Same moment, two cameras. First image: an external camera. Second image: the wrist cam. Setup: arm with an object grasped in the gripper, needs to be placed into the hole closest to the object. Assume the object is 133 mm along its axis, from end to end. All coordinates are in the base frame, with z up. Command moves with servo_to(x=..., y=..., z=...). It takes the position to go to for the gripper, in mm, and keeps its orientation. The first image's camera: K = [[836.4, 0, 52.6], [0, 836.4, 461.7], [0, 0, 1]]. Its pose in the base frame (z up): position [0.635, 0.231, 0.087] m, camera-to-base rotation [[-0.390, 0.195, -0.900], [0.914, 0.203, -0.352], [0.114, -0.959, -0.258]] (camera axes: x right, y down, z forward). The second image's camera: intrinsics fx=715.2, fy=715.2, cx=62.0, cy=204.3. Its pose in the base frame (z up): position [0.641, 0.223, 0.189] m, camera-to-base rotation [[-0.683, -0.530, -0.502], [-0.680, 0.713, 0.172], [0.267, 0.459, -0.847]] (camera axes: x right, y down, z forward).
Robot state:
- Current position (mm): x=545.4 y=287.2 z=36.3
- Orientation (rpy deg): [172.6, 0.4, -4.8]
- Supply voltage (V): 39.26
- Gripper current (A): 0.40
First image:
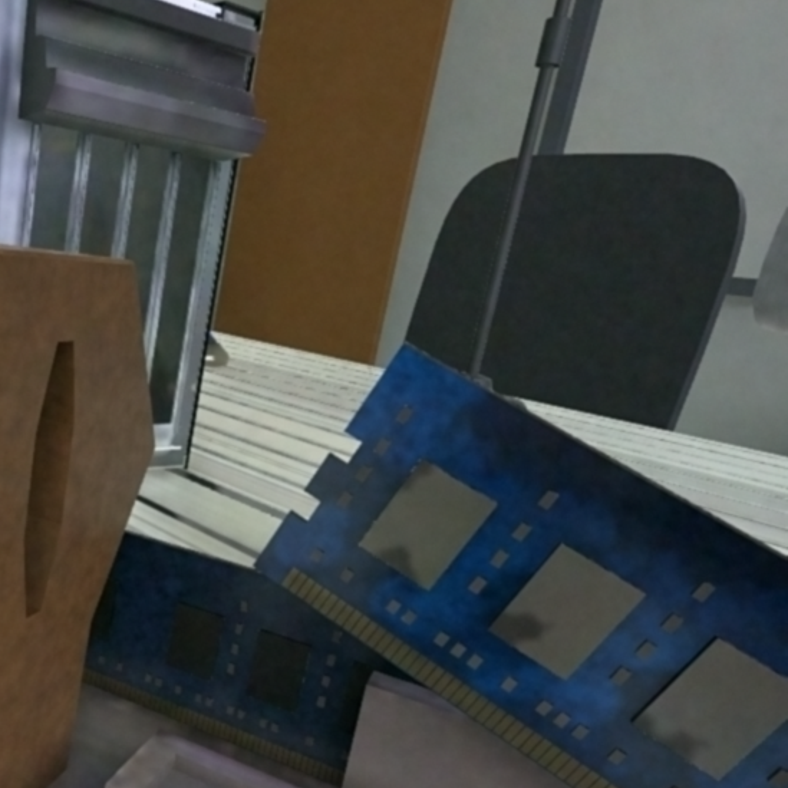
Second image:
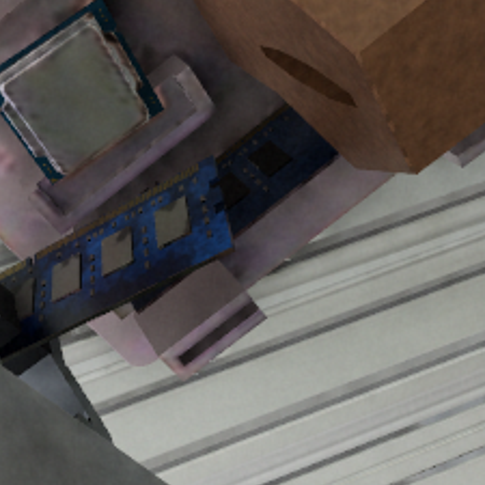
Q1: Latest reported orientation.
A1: [172.6, 0.4, -4.8]
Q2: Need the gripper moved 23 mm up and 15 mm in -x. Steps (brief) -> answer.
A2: Now at x=545.4 y=287.2 z=36.3
Move by x=-15.0 y=0.0 z=23.0
x: 545.4 - 15.0 = 530.4
y: 287.2 + 0.0 = 287.2
z: 36.3 + 23.0 = 59.3
Answer: servo_to(x=530.4, y=287.2, z=59.3)
